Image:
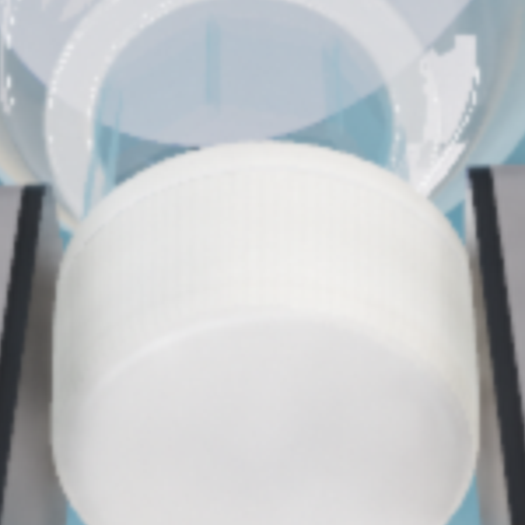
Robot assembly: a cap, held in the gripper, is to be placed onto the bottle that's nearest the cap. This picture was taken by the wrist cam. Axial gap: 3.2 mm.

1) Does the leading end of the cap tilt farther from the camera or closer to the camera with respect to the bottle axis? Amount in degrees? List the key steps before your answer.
If it were straight, the cap would be seen about 34° from end-on
It's seen about 42° from end-on
Its tail end leans 42 - 34 = 8° farther from the camera, so its leading end points closer to the camera
So: Closer, 8 deg

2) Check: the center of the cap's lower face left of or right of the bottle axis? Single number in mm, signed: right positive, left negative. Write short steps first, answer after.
Leading end at [265, 303], bottle at [244, 250]
Gap along the axis ≈ 3.2 mm
Pushed straight on, it lands at [265, 279]
Its miss has a component of 20.5 px right
Scale that way ≈ 13.45 px/mm
Offset = 20.5 / 13.45 = 1.5 mm
So: 1.5

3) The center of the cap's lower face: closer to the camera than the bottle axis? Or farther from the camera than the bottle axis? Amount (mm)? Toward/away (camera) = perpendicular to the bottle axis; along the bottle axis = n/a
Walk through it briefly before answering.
Leading end at [265, 303], bottle at [244, 250]
Gap along the axis ≈ 3.2 mm
Pushed straight on, it lands at [265, 279]
Its miss has a component of 29.4 px farther from the camera
Scale that way ≈ 11.25 px/mm
Offset = 29.4 / 11.25 = 2.6 mm
So: Farther, 2.6 mm
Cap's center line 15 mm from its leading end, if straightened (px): [267, 426]
